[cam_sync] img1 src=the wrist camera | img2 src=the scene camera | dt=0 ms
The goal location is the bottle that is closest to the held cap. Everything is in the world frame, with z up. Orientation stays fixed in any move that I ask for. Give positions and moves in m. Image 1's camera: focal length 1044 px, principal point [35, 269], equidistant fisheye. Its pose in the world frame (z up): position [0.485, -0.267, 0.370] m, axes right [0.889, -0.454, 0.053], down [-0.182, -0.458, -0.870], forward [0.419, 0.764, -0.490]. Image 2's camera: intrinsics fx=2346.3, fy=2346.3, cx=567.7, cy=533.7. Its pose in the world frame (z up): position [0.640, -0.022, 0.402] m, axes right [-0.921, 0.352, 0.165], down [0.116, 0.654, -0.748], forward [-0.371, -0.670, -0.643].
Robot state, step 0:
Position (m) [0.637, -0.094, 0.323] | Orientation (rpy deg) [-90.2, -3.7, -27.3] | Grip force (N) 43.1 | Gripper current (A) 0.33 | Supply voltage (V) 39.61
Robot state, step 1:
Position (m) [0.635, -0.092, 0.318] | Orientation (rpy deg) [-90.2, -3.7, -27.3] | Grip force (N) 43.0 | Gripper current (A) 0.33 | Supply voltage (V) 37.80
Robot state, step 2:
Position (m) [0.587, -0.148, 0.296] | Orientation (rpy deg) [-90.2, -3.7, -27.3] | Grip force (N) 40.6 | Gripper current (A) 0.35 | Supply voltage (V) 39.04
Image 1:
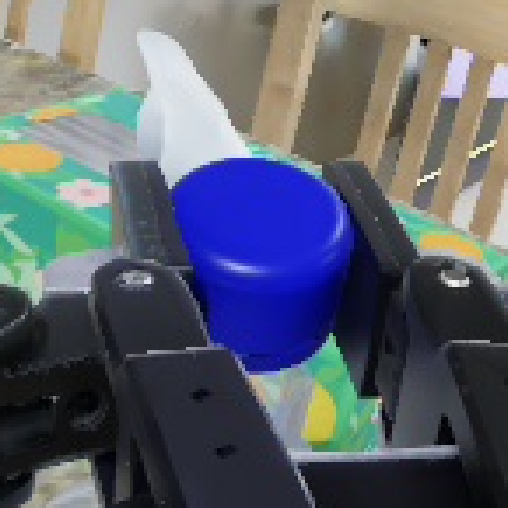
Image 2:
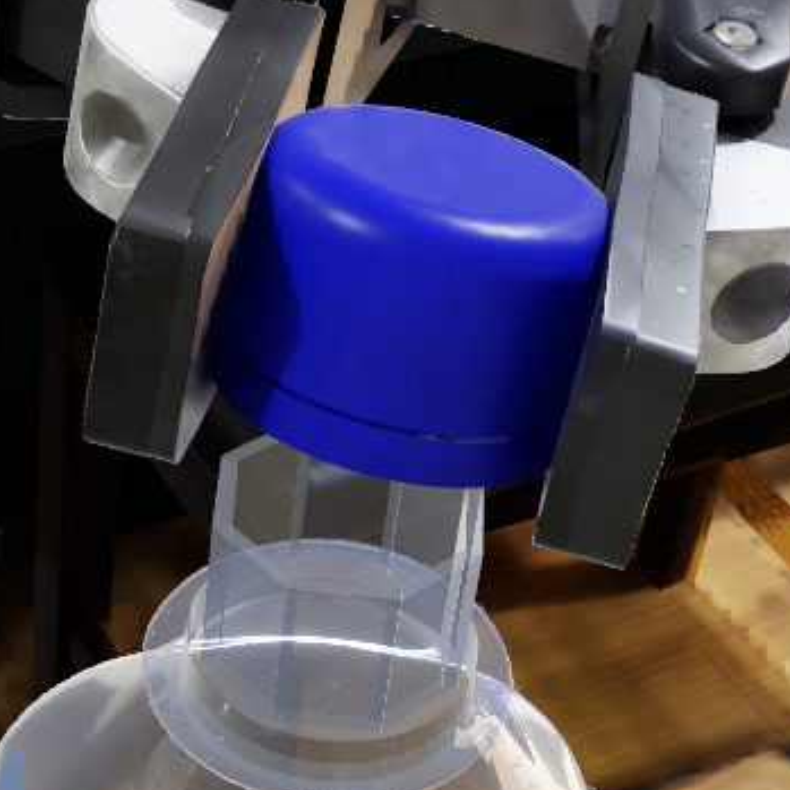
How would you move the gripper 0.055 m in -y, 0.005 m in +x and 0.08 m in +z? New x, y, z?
[0.592, -0.203, 0.376]
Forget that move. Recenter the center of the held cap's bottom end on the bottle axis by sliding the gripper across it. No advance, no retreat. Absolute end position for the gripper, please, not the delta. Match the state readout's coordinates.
[0.589, -0.149, 0.296]
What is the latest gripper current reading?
0.35 A
